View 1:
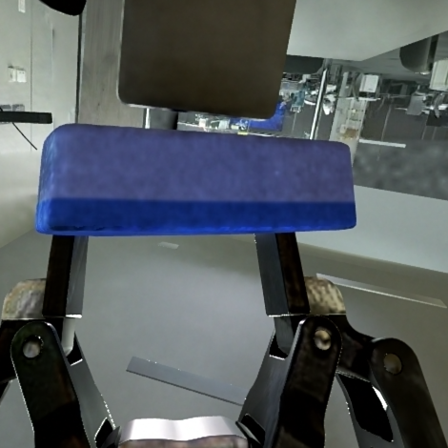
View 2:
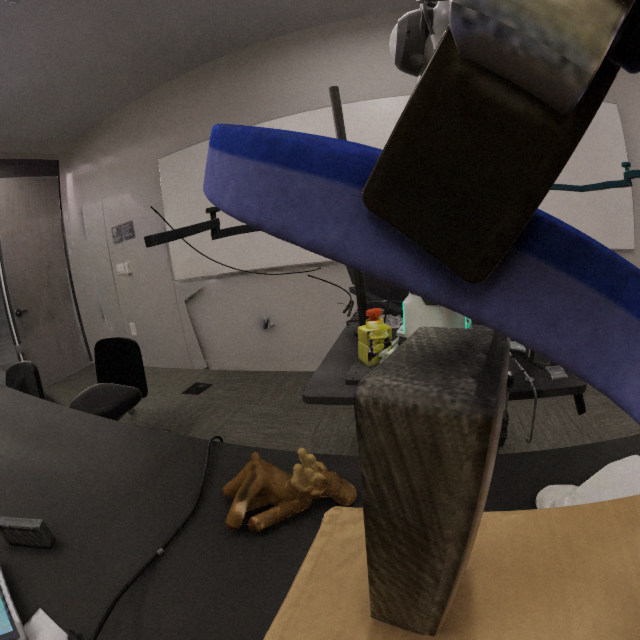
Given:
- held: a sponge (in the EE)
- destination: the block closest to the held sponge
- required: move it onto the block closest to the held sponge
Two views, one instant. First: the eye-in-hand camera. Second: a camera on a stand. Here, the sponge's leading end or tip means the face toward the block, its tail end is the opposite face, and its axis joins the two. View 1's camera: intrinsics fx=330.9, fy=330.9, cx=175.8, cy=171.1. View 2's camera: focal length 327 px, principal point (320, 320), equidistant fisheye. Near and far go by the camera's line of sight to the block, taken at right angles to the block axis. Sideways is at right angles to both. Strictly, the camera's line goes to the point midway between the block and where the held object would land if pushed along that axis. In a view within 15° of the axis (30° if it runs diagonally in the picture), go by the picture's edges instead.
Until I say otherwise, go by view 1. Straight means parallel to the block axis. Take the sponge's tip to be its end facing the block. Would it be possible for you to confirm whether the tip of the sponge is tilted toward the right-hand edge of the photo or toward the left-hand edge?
It is tilted toward the left-hand edge.

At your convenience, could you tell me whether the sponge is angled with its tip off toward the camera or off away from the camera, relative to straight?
Away

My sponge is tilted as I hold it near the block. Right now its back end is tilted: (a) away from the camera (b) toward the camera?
b

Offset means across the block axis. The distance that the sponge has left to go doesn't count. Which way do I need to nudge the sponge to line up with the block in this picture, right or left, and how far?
Right, 2 mm

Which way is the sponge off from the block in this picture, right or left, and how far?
Left, 2 mm
